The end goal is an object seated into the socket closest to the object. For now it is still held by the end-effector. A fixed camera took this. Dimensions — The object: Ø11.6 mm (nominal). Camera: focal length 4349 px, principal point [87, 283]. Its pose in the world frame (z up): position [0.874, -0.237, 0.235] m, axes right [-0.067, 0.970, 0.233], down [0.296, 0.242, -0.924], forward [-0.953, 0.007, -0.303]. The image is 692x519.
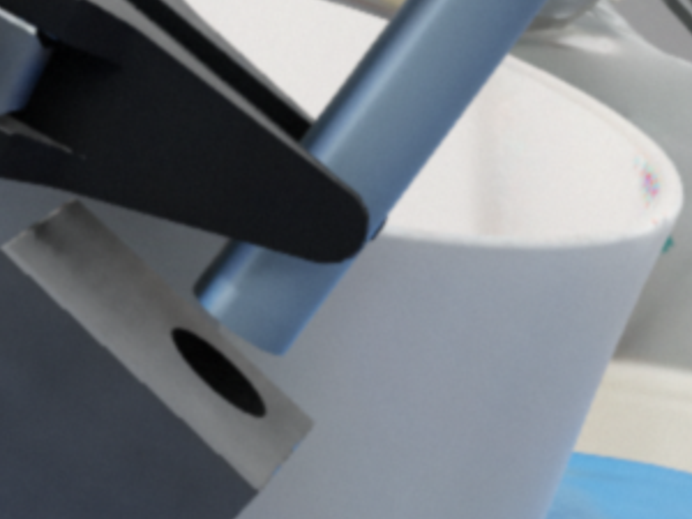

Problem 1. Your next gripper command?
Tilt the object's tail end 6 degrees right, pivoting on its leading end. Move the object 2 mm right. Then push it straight in.
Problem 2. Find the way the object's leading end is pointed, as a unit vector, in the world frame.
[0.03, -0.36, -0.93]
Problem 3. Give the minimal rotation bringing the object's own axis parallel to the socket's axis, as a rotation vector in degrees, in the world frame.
[-6, 2, -1]
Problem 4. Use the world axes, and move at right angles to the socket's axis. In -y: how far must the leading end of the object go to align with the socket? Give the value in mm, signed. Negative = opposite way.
-2
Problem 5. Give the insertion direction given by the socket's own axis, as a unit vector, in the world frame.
[0.00, -0.46, -0.89]
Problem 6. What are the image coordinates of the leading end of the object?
[239, 319]
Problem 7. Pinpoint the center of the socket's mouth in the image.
[218, 372]
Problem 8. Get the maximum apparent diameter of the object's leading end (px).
114 px
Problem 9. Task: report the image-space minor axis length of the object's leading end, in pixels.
27 px
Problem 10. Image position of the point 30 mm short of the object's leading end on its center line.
[413, 85]
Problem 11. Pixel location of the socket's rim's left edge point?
[172, 329]
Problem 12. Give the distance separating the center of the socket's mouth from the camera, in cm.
44.3 cm
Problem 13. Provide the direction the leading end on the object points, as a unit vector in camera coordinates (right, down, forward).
[-0.57, 0.78, 0.25]
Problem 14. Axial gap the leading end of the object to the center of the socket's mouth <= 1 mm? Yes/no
No
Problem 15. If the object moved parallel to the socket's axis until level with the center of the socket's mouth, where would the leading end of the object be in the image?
[203, 358]
